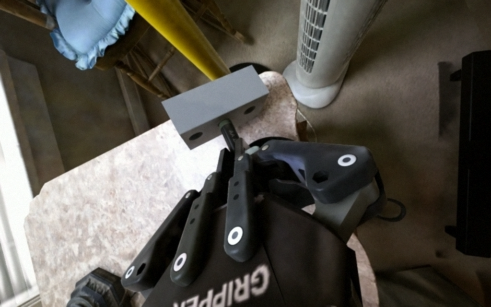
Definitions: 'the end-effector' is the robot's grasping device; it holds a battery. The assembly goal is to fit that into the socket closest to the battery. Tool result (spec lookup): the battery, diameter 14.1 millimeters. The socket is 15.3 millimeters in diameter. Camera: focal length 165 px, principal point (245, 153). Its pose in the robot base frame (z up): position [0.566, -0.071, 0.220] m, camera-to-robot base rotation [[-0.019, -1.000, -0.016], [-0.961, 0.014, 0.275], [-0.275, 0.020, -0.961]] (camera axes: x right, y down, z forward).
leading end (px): (224, 123)
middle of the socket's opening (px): (223, 122)
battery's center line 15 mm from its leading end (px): (230, 134)
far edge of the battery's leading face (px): (226, 126)
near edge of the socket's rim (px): (222, 120)
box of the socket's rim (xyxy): [217, 118, 230, 126]
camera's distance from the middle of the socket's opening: 18.2 cm
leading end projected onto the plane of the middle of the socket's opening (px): (223, 120)
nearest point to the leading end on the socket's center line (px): (225, 125)
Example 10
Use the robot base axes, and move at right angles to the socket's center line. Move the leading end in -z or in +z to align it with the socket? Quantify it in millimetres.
Hard to tell from this view: somewhere between 11.0 mm -z and 0.0 mm. A closer look or another angle would help.
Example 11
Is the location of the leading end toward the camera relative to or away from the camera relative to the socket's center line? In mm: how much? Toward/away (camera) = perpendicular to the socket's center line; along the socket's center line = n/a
Can't tell exactly from this view: somewhere between 12.0 mm toward and 2.0 mm away. A closer look or another angle would help.
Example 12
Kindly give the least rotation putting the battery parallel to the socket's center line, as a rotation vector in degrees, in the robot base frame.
[8, -13, 1]
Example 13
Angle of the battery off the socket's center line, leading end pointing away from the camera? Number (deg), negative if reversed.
14
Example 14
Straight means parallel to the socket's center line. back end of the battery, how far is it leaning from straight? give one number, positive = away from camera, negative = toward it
-14°
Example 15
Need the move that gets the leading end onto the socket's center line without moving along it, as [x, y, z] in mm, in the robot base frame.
[-1.4, 2.4, -7.6]
